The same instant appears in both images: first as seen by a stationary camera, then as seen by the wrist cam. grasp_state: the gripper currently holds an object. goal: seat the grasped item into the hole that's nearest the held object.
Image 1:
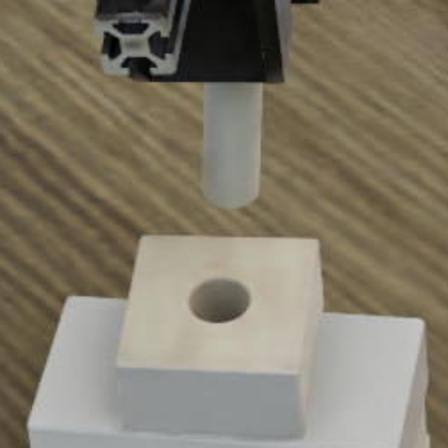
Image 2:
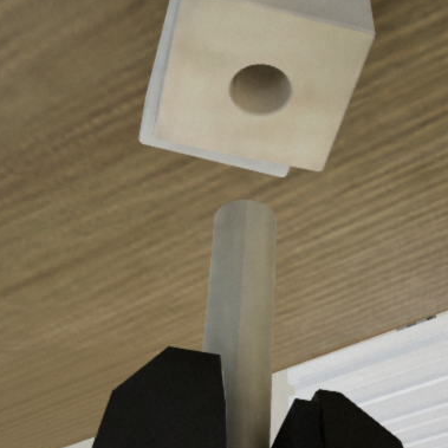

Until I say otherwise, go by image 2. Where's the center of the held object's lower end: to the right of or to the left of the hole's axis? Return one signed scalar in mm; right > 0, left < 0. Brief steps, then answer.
Leading end at (245, 219), hole at (260, 91)
Gap along the axis ≈ 25.5 mm
Pushed straight in, it lands at (248, 108)
Its miss has a component of 11.6 px left
Scale that way ≈ 6.22 px/mm
Offset = 11.6 / 6.22 = 1.9 mm
Answer: -1.9

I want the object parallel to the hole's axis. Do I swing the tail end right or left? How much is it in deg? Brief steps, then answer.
Leading end at (245, 219)
30 mm back along its center line: (233, 414)
If it were straight, that would be at (240, 403)
The difference has a component of 7.1 px left
At about 8.56 px/mm, that's 7.1 / 8.56 = 0.8 mm
Its tail end leans asin(0.8 / 30) = 2° that way, so its leading end points right
Answer: 2° right

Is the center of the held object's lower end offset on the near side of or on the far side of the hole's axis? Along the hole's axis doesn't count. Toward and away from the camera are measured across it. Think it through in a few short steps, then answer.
Image 2: leading end at (245, 219), hole at (260, 91)
Image 1: leading end at (230, 188), hole at (219, 299)
Let g be the gap along the axis, d the offset away from image 2's camera, and s the offset to the right in image 2
s ≈ -1.9 mm
In image 2 it looks 17.8 mm out along the axis: 0.59 g + 0.81 d + 0.01 s = 17.8
In image 1 it looks 3.5 mm across the axis (right is positive): 1.0 d - 0.04 s = 3.5
Solving: g = 25.5 mm, d = 3.4 mm
Answer: Far side

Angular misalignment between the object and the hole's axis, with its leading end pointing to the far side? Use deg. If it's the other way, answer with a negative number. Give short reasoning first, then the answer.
If it were straight, the object would be seen about 45° from end-on
It's seen about 50° from end-on
Its tail end leans 50 - 45 = 5° to the far side, so its leading end points to the near side
Answer: -5
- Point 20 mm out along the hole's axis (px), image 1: (210, 208)
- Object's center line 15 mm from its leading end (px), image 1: (232, 118)
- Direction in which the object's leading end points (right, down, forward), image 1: [0.01, 0.70, 0.71]
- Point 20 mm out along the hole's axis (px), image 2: (259, 175)
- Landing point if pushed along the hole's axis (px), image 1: (241, 305)
